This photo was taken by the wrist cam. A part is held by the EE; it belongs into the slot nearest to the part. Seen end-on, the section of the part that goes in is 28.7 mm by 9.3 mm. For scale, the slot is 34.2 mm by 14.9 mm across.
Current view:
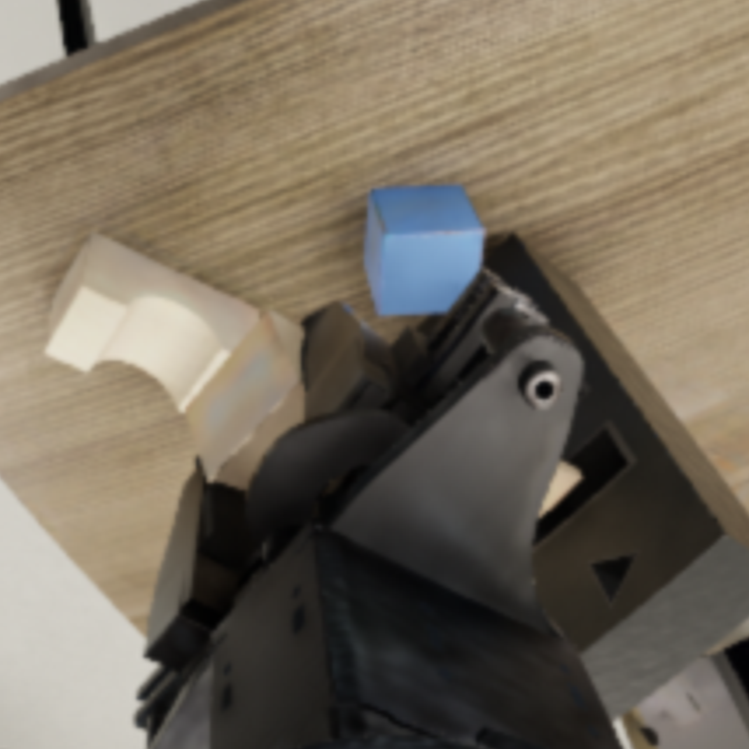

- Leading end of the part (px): [541, 511]
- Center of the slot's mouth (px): [566, 490]
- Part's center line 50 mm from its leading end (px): [394, 460]
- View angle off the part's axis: 40°
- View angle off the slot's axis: 44°
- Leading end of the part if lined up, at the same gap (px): [555, 483]
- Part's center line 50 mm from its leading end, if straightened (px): [398, 429]
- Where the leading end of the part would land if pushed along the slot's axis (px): [553, 518]

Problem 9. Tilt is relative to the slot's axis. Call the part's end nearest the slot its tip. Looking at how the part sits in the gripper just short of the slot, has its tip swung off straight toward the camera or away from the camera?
Its tip has swung 5° away from the camera.

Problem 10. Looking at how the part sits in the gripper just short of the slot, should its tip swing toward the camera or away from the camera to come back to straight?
Its tip should swing 5° toward the camera.

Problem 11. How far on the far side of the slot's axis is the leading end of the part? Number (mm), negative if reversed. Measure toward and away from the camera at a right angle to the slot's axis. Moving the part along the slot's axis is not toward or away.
-1.0

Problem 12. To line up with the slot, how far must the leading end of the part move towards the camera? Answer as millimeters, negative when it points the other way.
-1.0

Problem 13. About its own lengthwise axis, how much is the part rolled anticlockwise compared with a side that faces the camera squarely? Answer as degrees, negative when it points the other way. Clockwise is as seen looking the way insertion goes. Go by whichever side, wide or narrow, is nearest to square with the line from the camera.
-34
